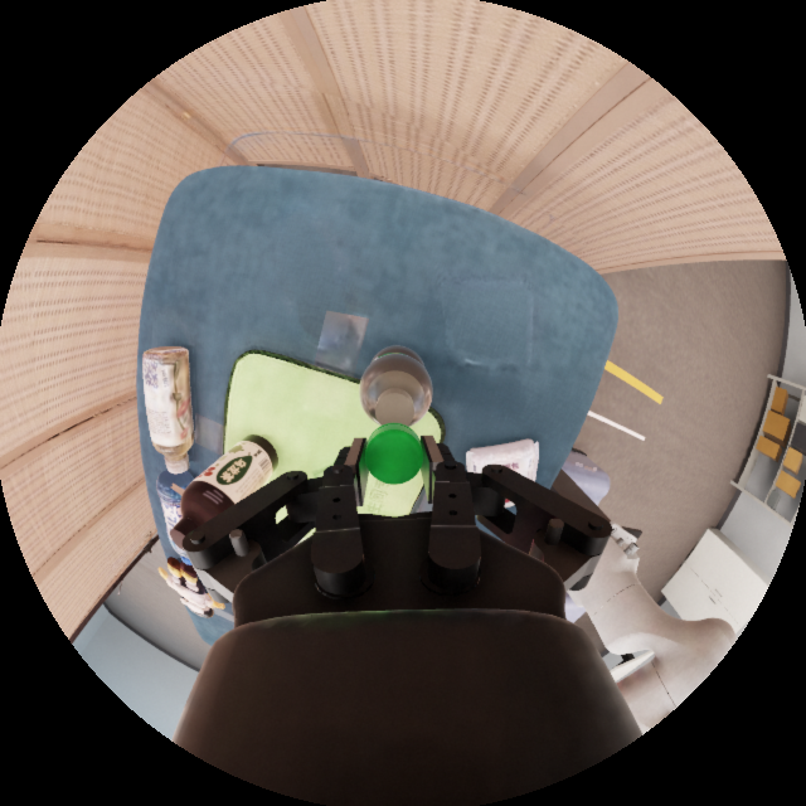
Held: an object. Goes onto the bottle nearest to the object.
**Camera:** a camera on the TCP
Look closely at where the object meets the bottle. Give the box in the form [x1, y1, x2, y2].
[300, 350, 440, 490]
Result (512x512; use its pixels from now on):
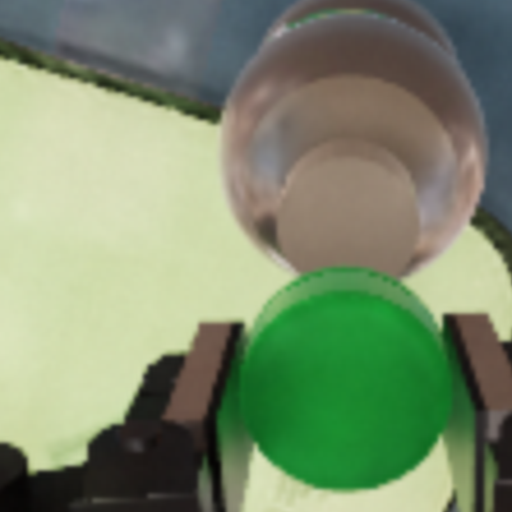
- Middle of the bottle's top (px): [348, 227]
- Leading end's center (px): [345, 361]
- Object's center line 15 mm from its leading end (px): [345, 392]
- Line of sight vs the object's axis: 17°
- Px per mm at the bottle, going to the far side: 5.3
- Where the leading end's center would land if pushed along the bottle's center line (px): [348, 288]
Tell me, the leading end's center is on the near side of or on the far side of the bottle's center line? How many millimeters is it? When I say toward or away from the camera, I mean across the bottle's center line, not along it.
Far side, 11.5 mm
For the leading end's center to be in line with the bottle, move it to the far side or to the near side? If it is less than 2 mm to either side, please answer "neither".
Near side
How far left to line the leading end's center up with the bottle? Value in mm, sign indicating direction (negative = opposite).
0.6
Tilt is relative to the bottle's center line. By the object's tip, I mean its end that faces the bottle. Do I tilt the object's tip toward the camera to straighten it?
Yes.
